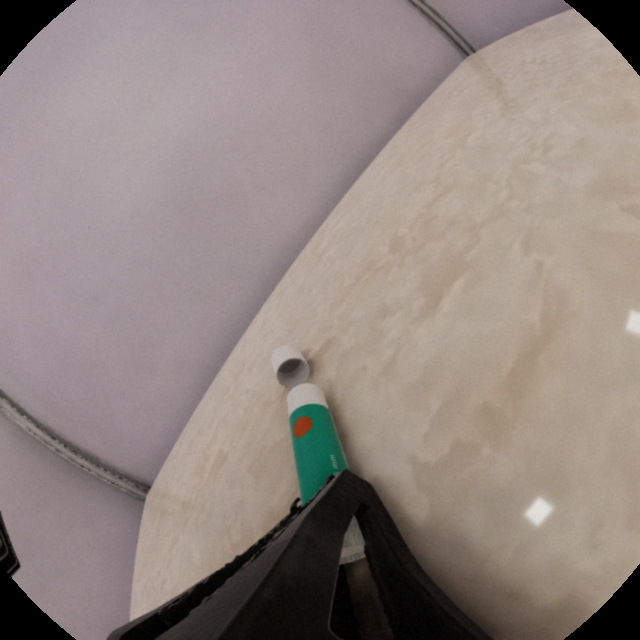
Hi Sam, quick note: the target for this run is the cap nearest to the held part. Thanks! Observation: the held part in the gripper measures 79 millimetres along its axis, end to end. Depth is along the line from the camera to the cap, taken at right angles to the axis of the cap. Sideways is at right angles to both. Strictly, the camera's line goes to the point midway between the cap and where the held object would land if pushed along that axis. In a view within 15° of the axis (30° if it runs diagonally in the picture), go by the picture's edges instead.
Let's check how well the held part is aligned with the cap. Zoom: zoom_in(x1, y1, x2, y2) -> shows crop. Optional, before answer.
zoom_in(190, 350, 390, 550)
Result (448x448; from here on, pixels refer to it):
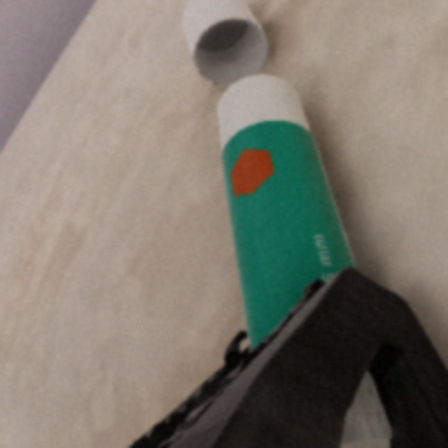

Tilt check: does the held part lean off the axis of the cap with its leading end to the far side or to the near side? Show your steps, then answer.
Leading end at (258, 106)
30 mm back along its center line: (281, 208)
If it were straight, that would be at (301, 189)
The difference has a component of 10.0 px to the far side
At about 4.01 px/mm, that's 10.0 / 4.01 = 2.5 mm
Its rear end leans asin(2.5 / 30) = 5° that way, so its leading end points to the near side
Answer: Near side

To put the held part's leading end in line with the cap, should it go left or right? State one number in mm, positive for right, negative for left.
-0.1

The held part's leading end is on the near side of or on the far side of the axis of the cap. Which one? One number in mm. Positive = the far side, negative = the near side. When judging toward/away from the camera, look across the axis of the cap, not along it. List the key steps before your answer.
Leading end at (258, 106), cap at (231, 53)
Gap along the axis ≈ 23.8 mm
Pushed straight in, it lands at (234, 58)
Its miss has a component of 6.3 px to the far side
Scale that way ≈ 3.49 px/mm
Offset = 6.3 / 3.49 = 1.8 mm
Answer: +1.8

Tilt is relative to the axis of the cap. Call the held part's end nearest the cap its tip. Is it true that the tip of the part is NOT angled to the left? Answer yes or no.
yes

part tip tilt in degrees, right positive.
9
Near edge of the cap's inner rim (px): (217, 23)
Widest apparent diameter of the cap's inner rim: 73 px
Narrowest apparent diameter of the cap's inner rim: 64 px
